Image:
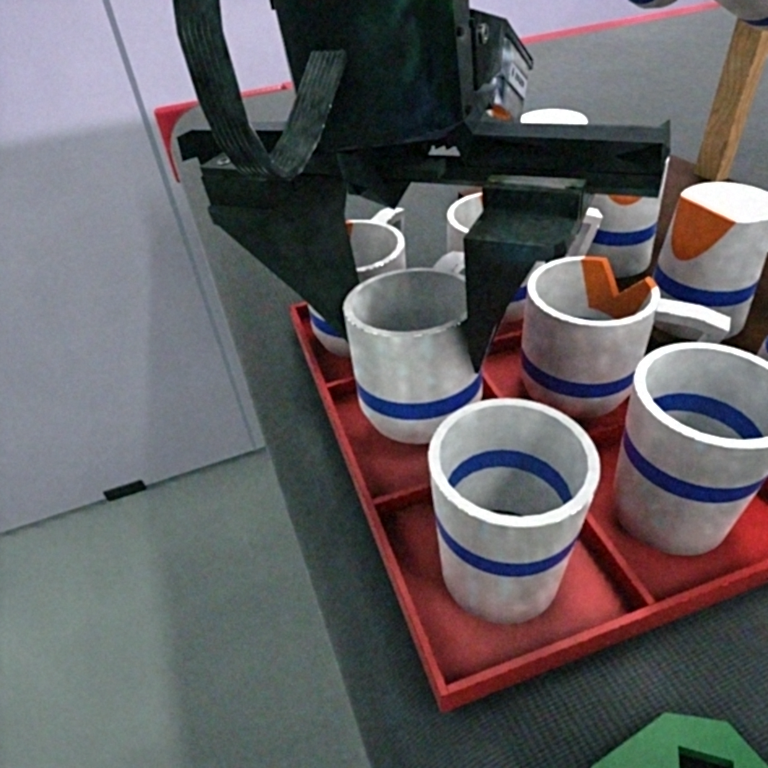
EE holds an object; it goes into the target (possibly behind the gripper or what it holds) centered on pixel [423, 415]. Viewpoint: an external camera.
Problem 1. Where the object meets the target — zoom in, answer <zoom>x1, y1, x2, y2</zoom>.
<zoom>280, 230, 620, 570</zoom>
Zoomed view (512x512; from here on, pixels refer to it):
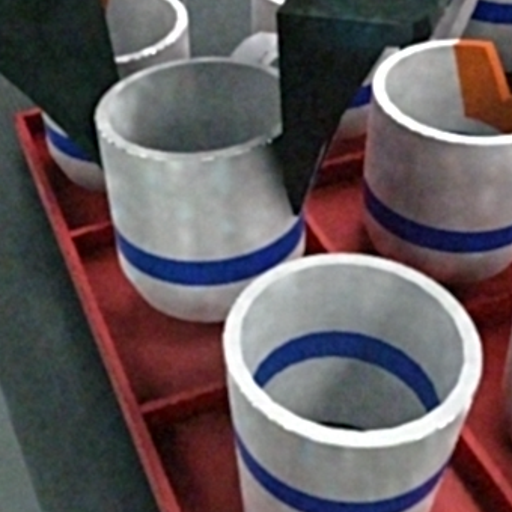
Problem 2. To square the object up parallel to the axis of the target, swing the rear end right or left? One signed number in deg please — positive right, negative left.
2
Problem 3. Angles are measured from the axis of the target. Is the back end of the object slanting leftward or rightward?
It slants leftward.
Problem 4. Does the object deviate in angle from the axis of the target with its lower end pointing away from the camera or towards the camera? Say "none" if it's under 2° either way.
Towards
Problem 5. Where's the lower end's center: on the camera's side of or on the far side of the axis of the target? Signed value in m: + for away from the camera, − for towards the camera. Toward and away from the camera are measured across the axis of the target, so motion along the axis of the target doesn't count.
-0.0010
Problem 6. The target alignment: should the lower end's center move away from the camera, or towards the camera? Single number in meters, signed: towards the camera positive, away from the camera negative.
-0.0010
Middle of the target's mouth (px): [215, 278]
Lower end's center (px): [213, 268]
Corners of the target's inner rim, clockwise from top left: [69, 236], [275, 179], [383, 327], [137, 406]
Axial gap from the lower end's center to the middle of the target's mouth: 0.0054 m
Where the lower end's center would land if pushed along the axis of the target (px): [213, 280]
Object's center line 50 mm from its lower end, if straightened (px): [207, 137]
